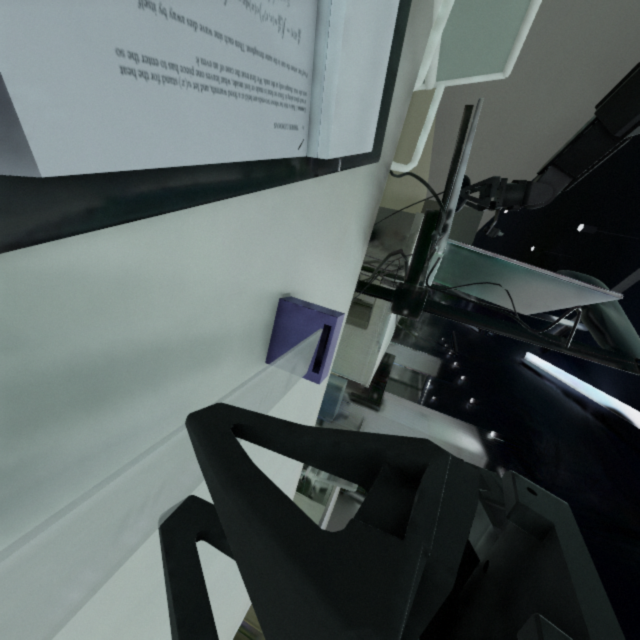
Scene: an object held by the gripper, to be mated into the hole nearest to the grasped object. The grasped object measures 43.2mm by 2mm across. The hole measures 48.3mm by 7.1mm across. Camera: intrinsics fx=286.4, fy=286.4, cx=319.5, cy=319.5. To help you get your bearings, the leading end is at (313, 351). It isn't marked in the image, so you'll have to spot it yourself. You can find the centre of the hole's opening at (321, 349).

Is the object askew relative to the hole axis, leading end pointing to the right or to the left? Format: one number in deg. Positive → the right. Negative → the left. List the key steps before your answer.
Leading end at (313, 351)
50 mm back along its center line: (292, 370)
If it were straight, that would be at (289, 368)
The difference has a component of 3.0 px to the right
At about 1.3 px/mm, that's 3.0 / 1.3 = 2.3 mm
Its rear end leans asin(2.3 / 50) = 3° that way, so its leading end points to the left
Answer: -3
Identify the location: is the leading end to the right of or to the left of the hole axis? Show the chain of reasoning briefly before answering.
Leading end at (313, 351), hole at (321, 349)
Gap along the axis ≈ 17.0 mm
Pushed straight in, it lands at (319, 346)
Its miss has a component of 1.6 px to the left
Scale that way ≈ 1.03 px/mm
Offset = 1.6 / 1.03 = 1.6 mm
Answer: left
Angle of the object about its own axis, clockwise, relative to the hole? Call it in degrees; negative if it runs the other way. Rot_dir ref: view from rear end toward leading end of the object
6
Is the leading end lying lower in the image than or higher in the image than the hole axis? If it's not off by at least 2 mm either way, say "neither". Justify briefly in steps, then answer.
Leading end at (313, 351), hole at (321, 349)
Gap along the axis ≈ 17.0 mm
Pushed straight in, it lands at (319, 346)
Its miss has a component of 2.9 px toward the top of the picture
Scale that way ≈ 1.05 px/mm
Offset = 2.9 / 1.05 = 2.8 mm
Answer: higher
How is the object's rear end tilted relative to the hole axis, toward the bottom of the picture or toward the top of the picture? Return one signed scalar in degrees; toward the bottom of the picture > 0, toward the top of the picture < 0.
1
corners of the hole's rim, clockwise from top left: (324, 323), (331, 326), (318, 374), (311, 371)
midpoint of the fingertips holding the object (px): (188, 461)
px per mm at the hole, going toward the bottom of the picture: 1.0
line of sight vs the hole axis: 24°
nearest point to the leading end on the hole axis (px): (315, 354)
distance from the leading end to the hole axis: 3.1 mm
